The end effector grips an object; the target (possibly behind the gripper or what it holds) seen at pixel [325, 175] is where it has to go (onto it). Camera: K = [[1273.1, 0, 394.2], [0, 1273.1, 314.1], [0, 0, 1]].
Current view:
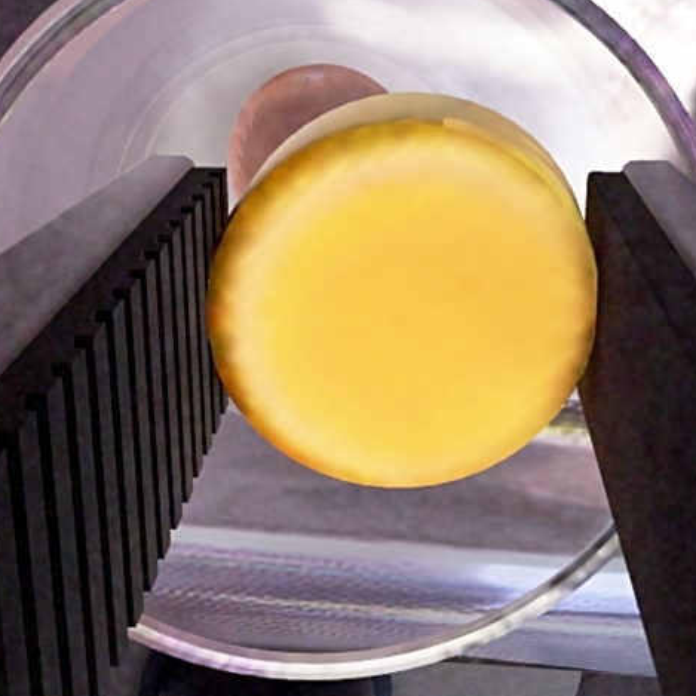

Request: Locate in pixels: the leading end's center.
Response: (405, 265)
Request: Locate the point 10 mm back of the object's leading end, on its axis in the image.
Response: (404, 303)
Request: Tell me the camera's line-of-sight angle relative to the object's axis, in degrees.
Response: 18
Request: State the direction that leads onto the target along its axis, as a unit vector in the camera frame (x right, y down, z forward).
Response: [-0.13, -0.34, 0.93]
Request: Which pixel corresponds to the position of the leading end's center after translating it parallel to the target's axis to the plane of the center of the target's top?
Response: (353, 152)
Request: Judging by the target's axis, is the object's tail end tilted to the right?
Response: no
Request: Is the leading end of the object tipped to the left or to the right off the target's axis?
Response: right
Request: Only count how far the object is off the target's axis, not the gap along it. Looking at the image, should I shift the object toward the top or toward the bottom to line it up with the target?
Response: Shift it toward the bottom of the image.
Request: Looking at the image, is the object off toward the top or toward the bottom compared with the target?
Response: It's off toward the top of the image.
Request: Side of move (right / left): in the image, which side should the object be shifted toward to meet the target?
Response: Left
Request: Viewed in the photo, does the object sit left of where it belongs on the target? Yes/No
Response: No
